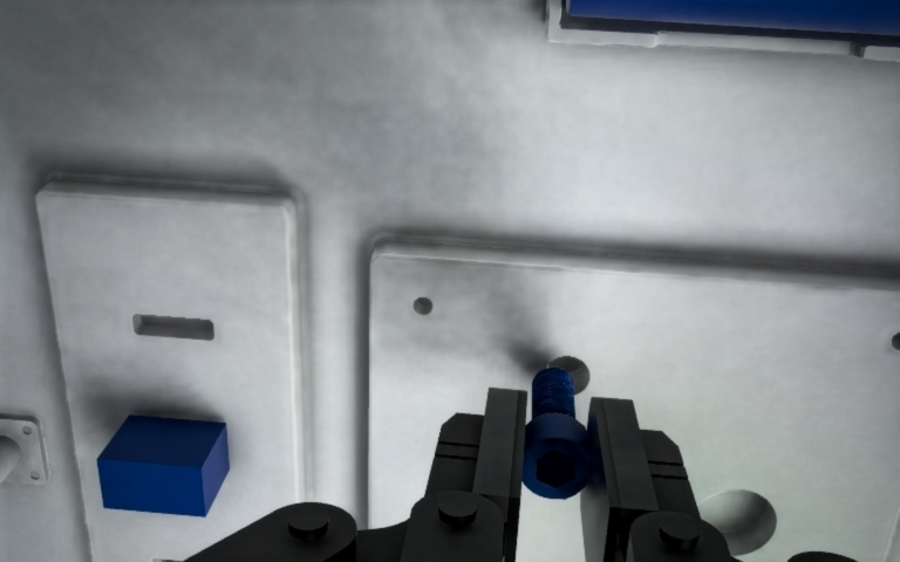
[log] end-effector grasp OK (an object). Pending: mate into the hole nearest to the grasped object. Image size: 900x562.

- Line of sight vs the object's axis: 30 degrees
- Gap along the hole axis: 3.8 mm
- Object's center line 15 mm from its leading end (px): (553, 426)
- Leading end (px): (552, 385)
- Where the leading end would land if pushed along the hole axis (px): (552, 375)
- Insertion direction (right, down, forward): [0.09, -0.41, 0.91]
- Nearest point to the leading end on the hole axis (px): (567, 386)
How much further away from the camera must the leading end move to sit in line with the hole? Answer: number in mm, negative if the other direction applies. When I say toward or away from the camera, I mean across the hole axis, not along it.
+0.3
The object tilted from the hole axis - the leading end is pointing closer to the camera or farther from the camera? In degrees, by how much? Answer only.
1 degree farther
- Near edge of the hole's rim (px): (566, 356)
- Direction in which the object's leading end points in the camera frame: [0.08, -0.40, 0.91]
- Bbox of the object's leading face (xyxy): [531, 366, 573, 403]
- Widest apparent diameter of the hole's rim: 46 px
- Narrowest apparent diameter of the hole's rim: 38 px
